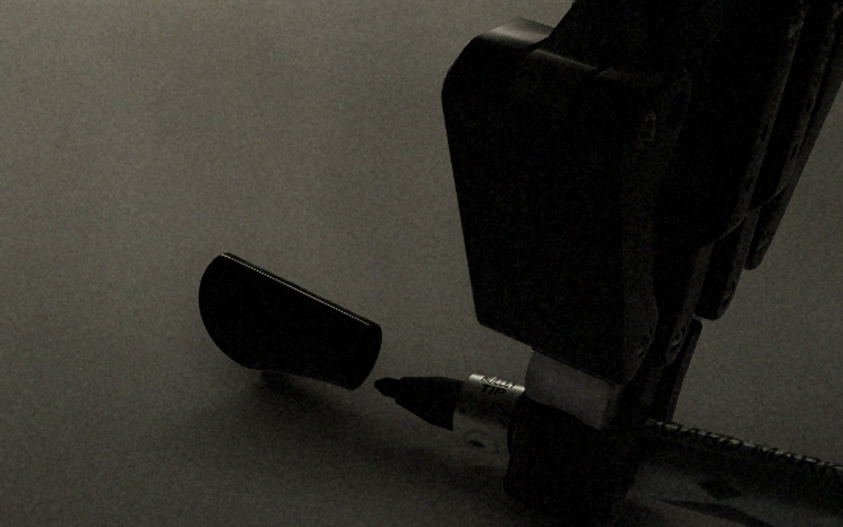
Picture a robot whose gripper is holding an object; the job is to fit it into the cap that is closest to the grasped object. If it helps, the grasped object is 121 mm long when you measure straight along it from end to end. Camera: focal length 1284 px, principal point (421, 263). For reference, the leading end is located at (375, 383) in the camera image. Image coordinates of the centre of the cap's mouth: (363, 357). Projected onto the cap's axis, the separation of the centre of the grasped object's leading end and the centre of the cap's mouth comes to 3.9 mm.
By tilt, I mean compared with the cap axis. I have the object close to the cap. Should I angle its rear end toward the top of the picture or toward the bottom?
Bottom

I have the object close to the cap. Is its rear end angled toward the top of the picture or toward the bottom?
Top

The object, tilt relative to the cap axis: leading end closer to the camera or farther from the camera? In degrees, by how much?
9 degrees farther

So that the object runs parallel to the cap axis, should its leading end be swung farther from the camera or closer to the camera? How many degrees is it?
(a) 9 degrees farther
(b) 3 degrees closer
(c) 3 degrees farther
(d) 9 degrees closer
d

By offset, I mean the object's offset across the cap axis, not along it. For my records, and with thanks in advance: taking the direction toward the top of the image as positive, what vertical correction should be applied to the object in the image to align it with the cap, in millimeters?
+4.2 mm

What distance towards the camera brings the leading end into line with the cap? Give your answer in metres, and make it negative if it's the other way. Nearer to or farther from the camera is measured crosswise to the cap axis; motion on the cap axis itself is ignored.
0.0025

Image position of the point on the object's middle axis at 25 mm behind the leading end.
(476, 410)

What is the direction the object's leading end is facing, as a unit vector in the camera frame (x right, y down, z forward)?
[-0.85, -0.18, 0.49]

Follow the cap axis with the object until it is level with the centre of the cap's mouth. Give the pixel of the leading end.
(359, 376)
